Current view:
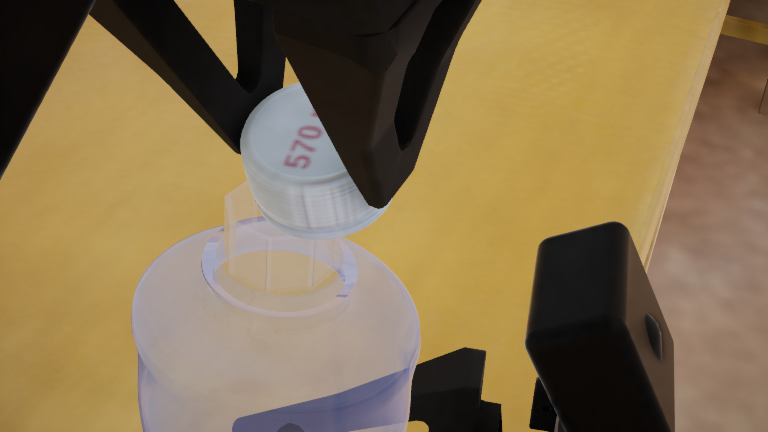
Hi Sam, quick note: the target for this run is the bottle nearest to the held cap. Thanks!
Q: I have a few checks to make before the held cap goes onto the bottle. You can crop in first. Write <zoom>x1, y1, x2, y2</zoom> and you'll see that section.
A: <zoom>150, 30, 520, 400</zoom>
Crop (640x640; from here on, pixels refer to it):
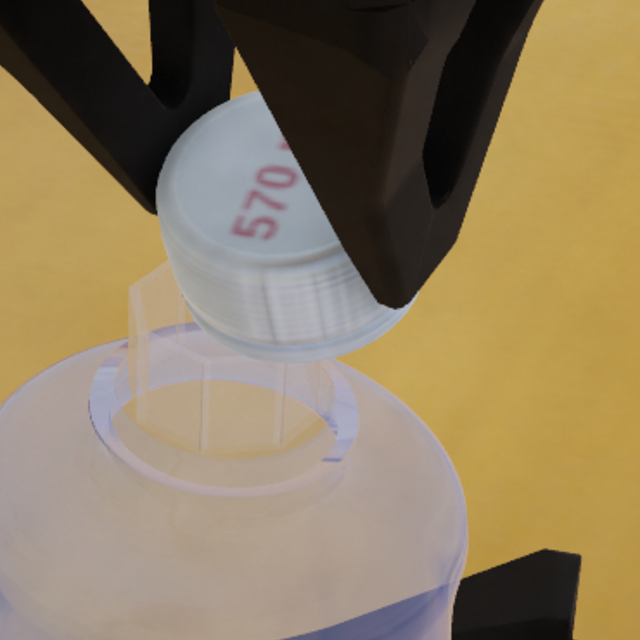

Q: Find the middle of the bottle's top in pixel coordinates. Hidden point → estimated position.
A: x=230, y=303

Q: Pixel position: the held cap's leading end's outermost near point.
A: x=305, y=366

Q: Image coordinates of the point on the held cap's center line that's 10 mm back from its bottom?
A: x=294, y=218

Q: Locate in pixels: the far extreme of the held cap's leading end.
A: x=302, y=180

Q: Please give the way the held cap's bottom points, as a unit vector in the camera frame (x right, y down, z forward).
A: [0.09, 0.64, 0.77]

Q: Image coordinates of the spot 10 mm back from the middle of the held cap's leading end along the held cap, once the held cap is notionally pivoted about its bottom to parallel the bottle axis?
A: x=308, y=205

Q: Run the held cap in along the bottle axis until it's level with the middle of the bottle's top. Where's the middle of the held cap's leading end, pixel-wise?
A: x=301, y=316

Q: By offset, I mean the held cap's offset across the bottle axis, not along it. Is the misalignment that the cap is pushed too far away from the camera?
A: No

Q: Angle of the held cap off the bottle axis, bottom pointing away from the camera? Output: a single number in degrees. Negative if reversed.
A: 15

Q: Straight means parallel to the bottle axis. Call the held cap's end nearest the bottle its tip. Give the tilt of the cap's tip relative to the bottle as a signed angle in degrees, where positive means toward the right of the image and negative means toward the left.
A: +10°

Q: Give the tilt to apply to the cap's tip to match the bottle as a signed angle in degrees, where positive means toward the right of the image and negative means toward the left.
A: -10°
